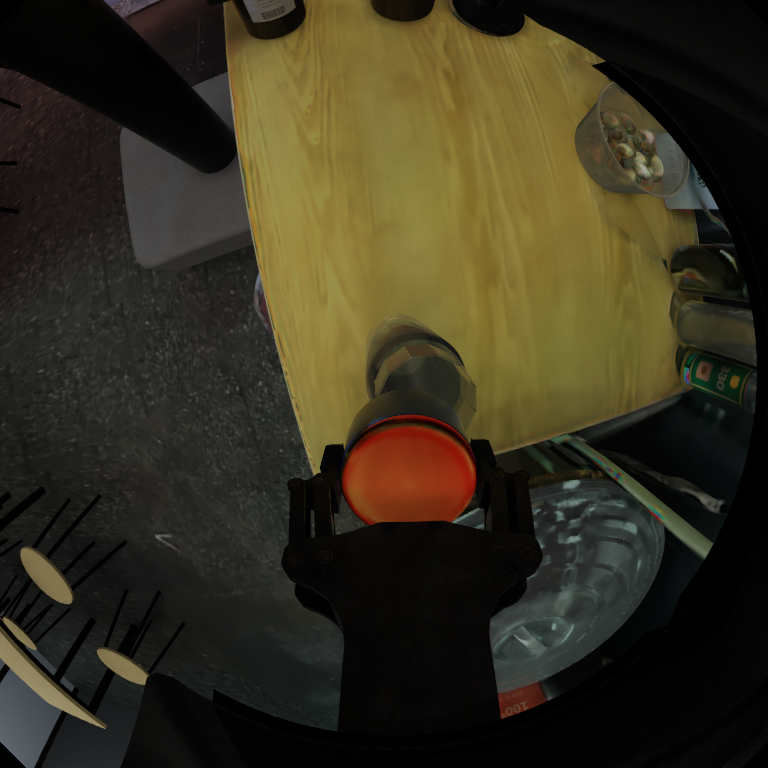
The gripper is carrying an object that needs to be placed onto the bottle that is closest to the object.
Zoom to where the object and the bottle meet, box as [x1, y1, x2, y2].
[230, 310, 520, 600]
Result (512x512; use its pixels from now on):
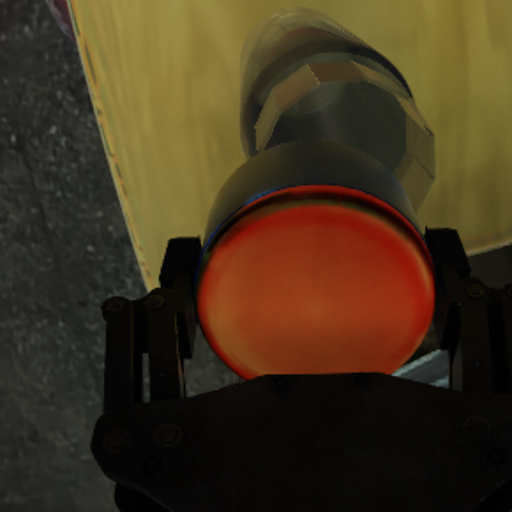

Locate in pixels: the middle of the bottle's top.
[348, 166]

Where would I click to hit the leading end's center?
[311, 238]

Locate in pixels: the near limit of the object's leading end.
[276, 144]

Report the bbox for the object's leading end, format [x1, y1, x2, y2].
[208, 138, 414, 326]

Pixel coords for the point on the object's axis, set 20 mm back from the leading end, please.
[313, 269]

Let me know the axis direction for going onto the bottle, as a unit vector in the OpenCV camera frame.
[-0.05, -0.27, 0.96]

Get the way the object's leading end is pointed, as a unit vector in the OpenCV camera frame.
[0.03, -0.25, 0.97]

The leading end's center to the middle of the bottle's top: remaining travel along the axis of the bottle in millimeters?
9.1 mm

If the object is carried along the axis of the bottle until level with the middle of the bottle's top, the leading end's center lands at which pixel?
[308, 226]

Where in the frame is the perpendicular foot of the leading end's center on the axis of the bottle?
[353, 176]

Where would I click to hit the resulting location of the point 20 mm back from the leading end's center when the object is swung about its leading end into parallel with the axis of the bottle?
[319, 270]

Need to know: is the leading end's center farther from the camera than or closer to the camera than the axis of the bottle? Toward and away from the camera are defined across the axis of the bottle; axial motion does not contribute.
Farther

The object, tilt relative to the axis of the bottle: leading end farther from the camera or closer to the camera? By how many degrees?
2° farther

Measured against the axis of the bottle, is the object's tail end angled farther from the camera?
No

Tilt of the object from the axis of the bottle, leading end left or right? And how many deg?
4° right
